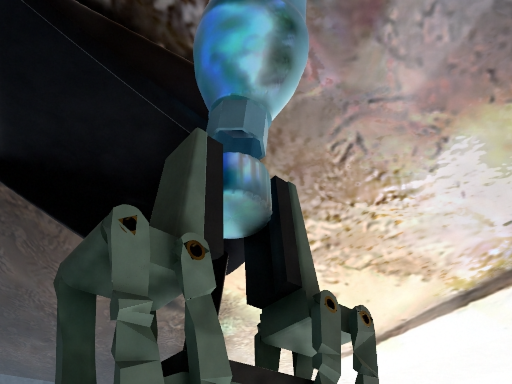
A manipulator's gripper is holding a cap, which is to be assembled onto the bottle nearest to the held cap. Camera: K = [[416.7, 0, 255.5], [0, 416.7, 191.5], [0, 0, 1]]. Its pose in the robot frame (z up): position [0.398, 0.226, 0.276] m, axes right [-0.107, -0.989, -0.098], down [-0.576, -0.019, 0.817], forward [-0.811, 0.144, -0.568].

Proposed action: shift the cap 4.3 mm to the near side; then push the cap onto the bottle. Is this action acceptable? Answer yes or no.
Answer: No. Tilt the cap's rear end 7° left and 6° to the far side, pivoting on its leading end. Then make that move, and push it straight on.

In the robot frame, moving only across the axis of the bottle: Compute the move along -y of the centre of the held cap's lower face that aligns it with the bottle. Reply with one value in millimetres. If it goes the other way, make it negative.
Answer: 0.5

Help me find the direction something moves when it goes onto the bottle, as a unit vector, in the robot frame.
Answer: [0.00, 0.00, -1.00]

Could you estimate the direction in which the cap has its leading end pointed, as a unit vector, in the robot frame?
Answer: [-0.08, 0.15, -0.99]

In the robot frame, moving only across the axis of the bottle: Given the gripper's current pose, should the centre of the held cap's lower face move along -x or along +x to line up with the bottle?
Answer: +x

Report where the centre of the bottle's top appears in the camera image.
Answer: (235,148)

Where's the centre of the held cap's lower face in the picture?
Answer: (231,179)

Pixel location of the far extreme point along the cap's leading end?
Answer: (227,203)

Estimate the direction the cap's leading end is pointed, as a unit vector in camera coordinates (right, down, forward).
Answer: [-0.04, -0.76, 0.64]

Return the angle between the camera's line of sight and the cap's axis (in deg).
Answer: 48

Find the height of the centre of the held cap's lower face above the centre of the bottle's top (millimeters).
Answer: 13.0

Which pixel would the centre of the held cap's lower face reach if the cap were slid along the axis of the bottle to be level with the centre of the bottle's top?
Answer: (235,154)
